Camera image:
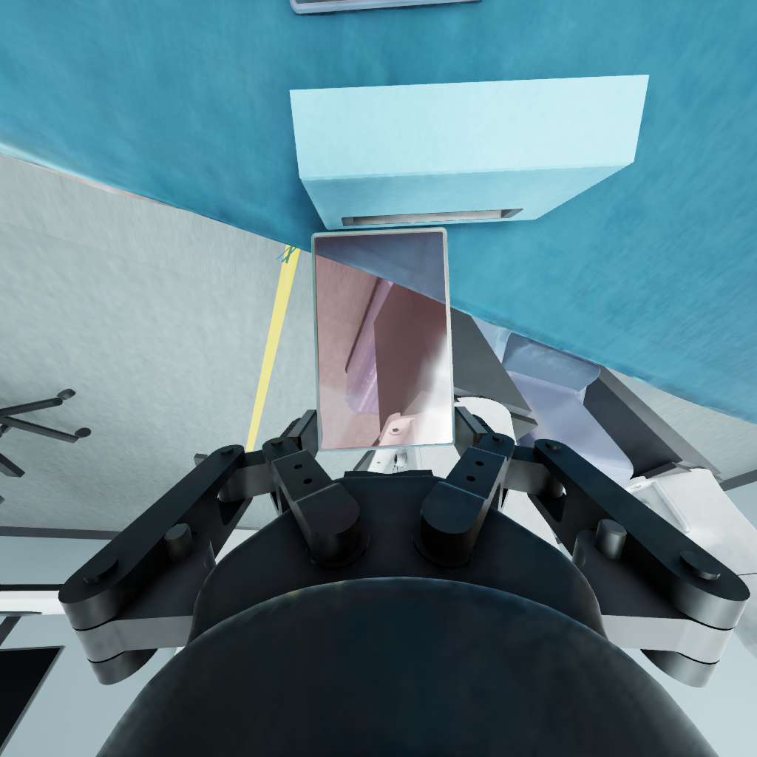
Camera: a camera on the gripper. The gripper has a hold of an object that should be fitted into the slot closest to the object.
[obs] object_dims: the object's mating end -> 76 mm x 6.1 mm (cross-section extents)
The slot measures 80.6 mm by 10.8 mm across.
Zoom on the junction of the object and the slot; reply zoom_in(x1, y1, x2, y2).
zoom_in(170, 60, 640, 530)
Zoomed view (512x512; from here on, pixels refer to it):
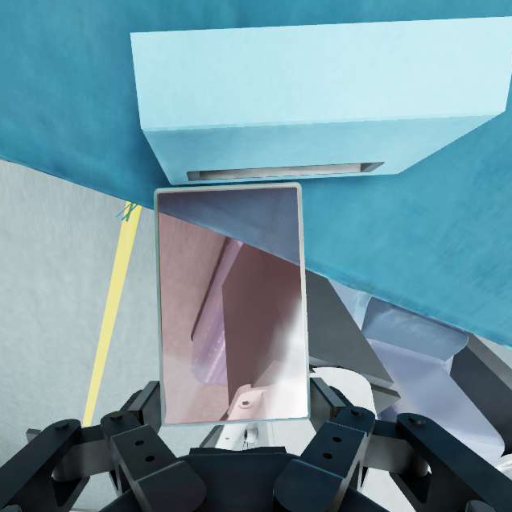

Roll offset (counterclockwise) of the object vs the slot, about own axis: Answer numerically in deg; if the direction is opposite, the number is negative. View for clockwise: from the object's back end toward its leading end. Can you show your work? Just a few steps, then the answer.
Across its leading end, its midline runs from [155, 190] to [298, 183]
Matched to the slot, that would run from [154, 189] to [297, 184]
So it's rolled about 2° counterclockwise
So: 2

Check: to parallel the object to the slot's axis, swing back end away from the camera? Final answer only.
yes

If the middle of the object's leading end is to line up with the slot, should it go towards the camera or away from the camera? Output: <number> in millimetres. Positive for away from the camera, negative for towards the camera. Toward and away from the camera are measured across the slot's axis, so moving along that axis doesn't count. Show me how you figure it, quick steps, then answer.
Leading end at [226, 186], slot at [283, 171]
Gap along the axis ≈ 2.0 mm
Pushed straight in, it lands at [226, 182]
Its miss has a component of 5.1 px away from the camera
Scale that way ≈ 0.72 px/mm
Offset = 5.1 / 0.72 = 7.1 mm
So: -7.1

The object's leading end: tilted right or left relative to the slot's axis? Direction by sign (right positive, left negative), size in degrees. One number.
-1

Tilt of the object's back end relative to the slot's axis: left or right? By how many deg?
right, 1°
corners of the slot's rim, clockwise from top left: [198, 171], [373, 162], [361, 172], [199, 180]
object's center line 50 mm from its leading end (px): [230, 284]
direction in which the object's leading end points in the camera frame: [-0.04, -1.00, -0.06]
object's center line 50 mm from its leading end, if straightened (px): [231, 286]
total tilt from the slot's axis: 11°
